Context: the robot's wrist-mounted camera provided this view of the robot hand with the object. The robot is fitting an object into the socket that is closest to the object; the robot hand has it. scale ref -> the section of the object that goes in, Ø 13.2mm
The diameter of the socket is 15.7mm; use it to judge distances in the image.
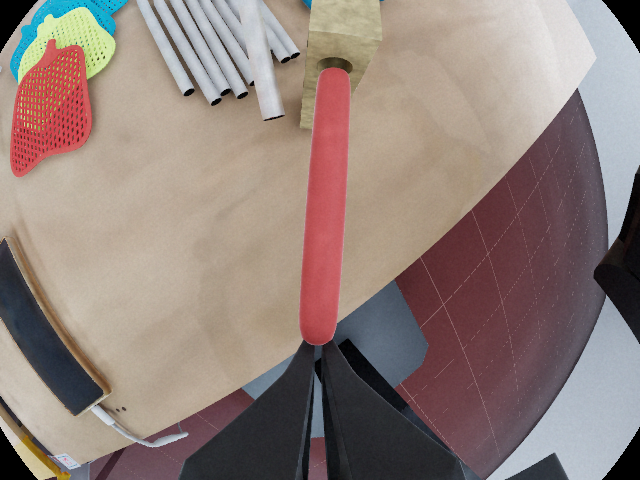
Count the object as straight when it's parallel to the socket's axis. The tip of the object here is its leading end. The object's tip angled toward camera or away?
away
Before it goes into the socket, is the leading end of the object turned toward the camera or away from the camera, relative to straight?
away
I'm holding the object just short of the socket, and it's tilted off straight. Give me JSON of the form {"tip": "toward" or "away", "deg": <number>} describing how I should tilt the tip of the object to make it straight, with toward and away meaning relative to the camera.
{"tip": "toward", "deg": 4}
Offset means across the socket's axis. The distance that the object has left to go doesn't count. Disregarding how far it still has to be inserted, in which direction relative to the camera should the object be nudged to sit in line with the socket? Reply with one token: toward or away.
away
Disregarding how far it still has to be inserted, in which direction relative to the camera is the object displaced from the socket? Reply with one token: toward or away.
toward
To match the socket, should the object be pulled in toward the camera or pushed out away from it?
Pushed out
